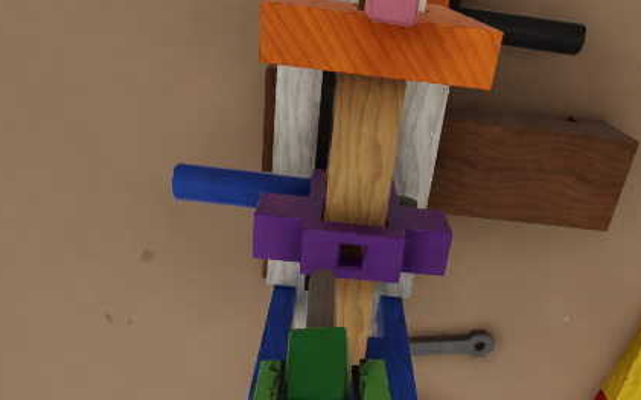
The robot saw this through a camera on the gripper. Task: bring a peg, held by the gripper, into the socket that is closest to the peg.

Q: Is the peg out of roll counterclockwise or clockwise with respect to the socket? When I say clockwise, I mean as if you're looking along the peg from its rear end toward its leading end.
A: Counterclockwise
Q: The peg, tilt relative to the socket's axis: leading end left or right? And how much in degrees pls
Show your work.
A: Leading end at (323, 274)
30 mm back along its center line: (320, 348)
If it were straight, that would be at (319, 326)
The difference has a component of 1.5 px right
At about 3.6 px/mm, that's 1.5 / 3.6 = 0.4 mm
Its rear end leans asin(0.4 / 30) = 1° that way, so its leading end points left
So: 1° left
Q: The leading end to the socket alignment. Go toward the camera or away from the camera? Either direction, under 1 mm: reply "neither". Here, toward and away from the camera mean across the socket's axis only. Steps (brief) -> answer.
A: Leading end at (323, 274), socket at (352, 257)
Gap along the axis ≈ 18.8 mm
Pushed straight in, it lands at (326, 249)
Its miss has a component of 6.9 px toward the camera
Scale that way ≈ 2.55 px/mm
Offset = 6.9 / 2.55 = 2.7 mm
So: Away
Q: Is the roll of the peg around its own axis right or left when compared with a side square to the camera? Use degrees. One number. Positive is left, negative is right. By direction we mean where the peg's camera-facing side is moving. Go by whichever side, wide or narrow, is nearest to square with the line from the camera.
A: 8
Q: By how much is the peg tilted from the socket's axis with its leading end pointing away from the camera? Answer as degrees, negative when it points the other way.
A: -15
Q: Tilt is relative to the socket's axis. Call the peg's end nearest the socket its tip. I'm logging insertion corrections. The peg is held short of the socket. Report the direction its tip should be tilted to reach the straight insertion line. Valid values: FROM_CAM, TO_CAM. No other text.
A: FROM_CAM
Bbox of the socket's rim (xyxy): [337, 243, 366, 269]
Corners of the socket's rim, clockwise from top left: (340, 243), (366, 246), (363, 269), (337, 267)
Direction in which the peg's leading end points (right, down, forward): [-0.01, -0.70, 0.72]
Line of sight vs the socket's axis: 27°
